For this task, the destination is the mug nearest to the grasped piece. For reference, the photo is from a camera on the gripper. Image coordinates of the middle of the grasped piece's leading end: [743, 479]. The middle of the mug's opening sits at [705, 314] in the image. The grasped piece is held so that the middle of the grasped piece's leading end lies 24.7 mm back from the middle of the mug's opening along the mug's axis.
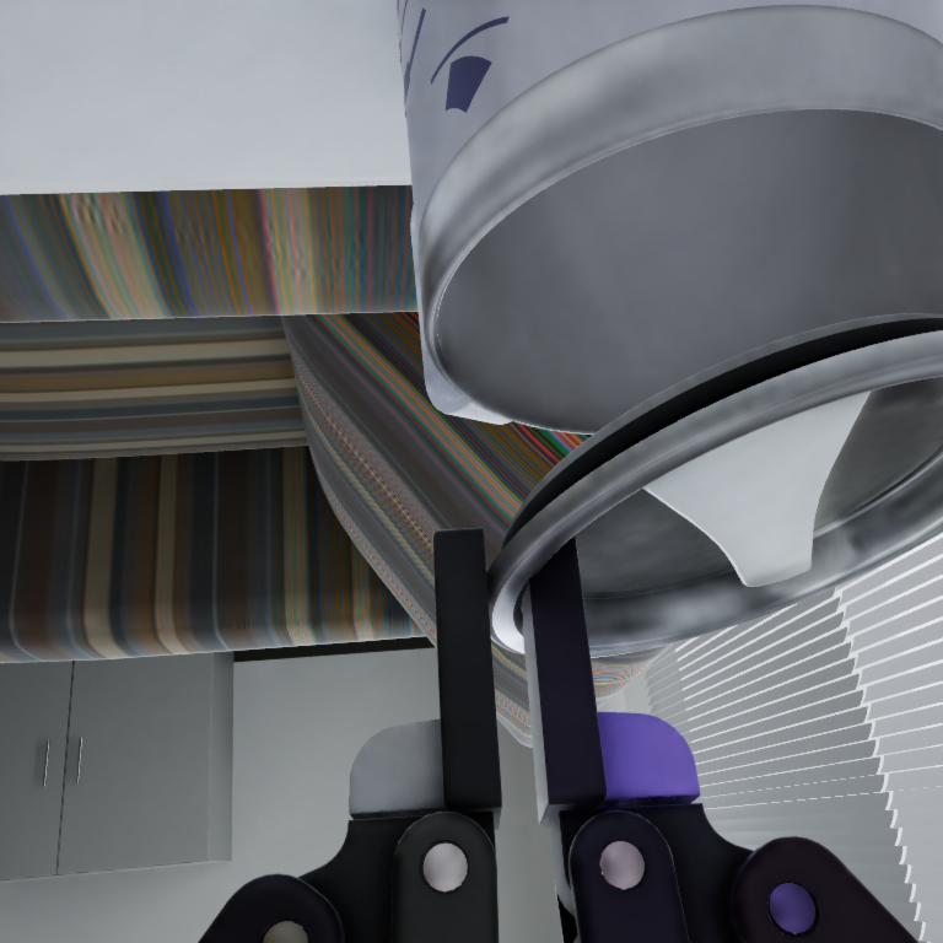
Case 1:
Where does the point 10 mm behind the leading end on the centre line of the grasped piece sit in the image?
[770, 534]

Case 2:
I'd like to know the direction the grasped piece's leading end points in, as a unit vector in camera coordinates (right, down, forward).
[-0.28, -0.84, 0.46]

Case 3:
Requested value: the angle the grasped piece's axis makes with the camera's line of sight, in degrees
69°

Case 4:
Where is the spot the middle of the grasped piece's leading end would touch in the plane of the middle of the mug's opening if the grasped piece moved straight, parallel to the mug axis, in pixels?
[713, 344]

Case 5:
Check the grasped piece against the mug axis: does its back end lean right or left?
right

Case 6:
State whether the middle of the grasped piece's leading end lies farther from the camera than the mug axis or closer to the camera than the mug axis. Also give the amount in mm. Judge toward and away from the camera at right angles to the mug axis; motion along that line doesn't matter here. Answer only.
farther, 10.2 mm

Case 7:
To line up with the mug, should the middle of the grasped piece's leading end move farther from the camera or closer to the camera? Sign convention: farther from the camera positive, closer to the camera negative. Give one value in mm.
-10.2

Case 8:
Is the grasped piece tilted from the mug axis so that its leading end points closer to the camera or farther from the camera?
farther

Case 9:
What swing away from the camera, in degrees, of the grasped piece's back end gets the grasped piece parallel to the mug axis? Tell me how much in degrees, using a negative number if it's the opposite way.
+2
